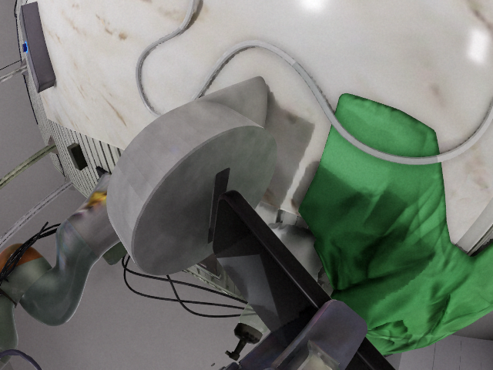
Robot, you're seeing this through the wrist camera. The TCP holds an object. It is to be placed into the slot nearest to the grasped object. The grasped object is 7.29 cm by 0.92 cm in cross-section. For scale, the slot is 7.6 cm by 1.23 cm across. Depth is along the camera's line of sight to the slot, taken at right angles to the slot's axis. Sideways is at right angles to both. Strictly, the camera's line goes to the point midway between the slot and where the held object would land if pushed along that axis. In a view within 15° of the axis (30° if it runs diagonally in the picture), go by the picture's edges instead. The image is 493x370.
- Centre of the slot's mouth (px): [216, 212]
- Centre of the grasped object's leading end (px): [219, 222]
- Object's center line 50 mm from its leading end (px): [265, 284]
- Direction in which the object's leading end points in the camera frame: [-0.58, -0.65, 0.49]
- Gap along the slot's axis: 7.6 mm
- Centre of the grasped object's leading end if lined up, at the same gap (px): [224, 219]
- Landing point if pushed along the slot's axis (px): [211, 215]

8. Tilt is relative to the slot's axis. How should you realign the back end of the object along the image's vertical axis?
Tilt it up

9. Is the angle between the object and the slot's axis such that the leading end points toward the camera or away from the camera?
Away

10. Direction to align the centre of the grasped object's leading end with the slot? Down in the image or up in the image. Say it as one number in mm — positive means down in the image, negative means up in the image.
-3.9

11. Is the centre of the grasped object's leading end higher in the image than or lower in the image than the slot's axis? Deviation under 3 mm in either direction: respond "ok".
Lower

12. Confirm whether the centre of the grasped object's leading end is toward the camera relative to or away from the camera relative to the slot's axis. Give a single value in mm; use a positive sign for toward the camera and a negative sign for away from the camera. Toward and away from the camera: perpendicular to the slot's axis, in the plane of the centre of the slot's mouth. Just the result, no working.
2.4

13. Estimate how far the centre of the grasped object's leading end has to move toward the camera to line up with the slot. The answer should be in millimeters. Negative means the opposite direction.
-2.4

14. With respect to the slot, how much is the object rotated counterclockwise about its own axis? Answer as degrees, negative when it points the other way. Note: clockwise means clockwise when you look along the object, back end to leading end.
1
